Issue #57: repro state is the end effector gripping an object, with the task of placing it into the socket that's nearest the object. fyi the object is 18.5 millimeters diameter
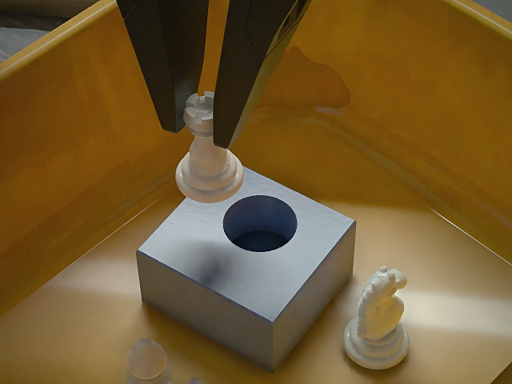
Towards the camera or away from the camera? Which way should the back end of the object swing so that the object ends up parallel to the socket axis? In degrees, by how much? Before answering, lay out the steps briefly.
If it were straight, the object would be seen about 42° from end-on
It's seen about 42° from end-on
Its back end leans 42 - 42 = 0°
Answer: 0 degrees
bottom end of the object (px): (210, 179)
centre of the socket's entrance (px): (260, 223)
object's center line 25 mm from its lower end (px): (205, 114)
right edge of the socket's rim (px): (297, 221)
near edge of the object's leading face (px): (210, 205)
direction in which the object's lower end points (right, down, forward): [0.02, 0.66, 0.75]
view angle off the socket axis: 40 degrees
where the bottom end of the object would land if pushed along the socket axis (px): (212, 224)
